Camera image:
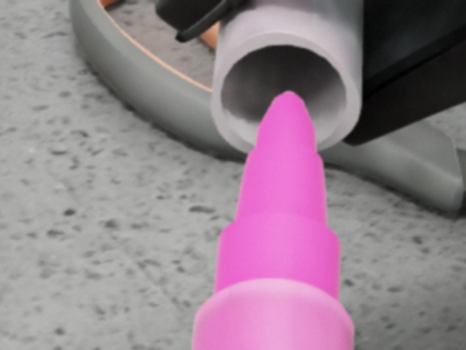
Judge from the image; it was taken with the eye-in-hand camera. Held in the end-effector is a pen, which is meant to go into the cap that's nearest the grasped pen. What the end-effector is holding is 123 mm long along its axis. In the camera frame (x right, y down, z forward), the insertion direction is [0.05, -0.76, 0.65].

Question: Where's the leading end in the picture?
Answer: (288, 94)
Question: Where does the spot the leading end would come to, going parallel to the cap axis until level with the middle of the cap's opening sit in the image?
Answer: (289, 92)
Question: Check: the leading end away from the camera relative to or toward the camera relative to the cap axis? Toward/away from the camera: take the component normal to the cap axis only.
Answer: toward
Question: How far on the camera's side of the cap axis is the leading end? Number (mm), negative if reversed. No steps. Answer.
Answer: 1
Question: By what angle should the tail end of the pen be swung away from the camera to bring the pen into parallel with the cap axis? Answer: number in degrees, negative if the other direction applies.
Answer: -19
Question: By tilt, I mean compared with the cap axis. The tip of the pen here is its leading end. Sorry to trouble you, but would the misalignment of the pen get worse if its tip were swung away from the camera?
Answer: No
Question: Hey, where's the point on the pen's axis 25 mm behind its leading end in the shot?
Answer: (274, 319)
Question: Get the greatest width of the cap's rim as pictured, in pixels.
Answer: 125 px
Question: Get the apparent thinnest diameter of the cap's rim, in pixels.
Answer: 107 px
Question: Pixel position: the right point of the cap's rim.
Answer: (347, 103)
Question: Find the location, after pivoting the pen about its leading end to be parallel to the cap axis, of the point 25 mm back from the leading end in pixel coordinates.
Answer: (279, 261)
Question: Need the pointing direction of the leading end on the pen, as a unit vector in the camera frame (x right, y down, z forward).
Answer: [0.06, -0.93, 0.37]
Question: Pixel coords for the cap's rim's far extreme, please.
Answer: (280, 152)
